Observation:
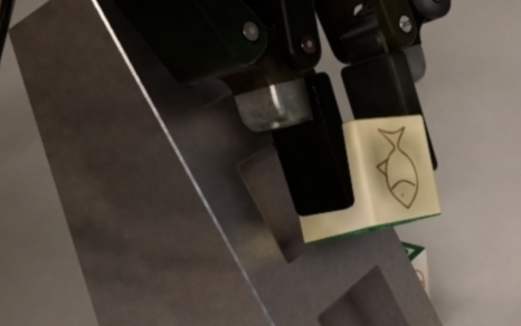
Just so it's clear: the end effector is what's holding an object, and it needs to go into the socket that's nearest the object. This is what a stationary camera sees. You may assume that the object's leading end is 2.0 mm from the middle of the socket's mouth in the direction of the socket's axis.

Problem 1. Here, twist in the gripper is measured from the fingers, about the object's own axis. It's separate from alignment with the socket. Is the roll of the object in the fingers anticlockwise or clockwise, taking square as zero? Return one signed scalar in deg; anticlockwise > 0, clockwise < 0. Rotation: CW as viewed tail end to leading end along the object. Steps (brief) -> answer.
Across its leading end, its midline runs from (319, 139) to (339, 238)
Square in the fingers, that would run from (312, 141) to (346, 236)
So it's rolled about 11° clockwise
Answer: -11

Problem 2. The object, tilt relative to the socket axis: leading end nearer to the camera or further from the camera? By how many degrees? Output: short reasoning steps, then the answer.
If it were straight, the object would be seen about 44° from end-on
It's seen about 43° from end-on
Its tail end leans 44 - 43 = 1° nearer to the camera, so its leading end points further from the camera
Answer: Further, 1 degree

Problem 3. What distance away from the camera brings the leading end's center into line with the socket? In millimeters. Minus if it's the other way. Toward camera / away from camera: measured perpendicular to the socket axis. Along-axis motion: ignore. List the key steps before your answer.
Leading end at (329, 189), socket at (296, 191)
Gap along the axis ≈ 2.0 mm
Pushed straight in, it lands at (325, 190)
Its miss has a component of 27.5 px further from the camera
Scale that way ≈ 2.45 px/mm
Offset = 27.5 / 2.45 = 11.2 mm
Answer: -11.2

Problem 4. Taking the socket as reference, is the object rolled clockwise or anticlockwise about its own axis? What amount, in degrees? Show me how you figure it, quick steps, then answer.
Across its leading end, its midline runs from (319, 139) to (339, 238)
Matched to the socket, that would run from (307, 144) to (351, 233)
So it's rolled about 21° clockwise
Answer: Clockwise, 21 degrees

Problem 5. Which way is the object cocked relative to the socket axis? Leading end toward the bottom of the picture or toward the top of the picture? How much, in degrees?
Up, 1 degree

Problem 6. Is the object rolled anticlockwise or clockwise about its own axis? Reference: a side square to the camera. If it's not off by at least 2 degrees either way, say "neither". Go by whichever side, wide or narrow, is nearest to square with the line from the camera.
Clockwise
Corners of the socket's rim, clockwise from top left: (234, 164), (304, 121), (353, 216), (288, 264)
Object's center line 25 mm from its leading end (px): (387, 172)
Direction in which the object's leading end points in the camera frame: [-0.72, 0.14, 0.68]
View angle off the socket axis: 42 degrees
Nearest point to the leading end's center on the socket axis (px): (301, 190)
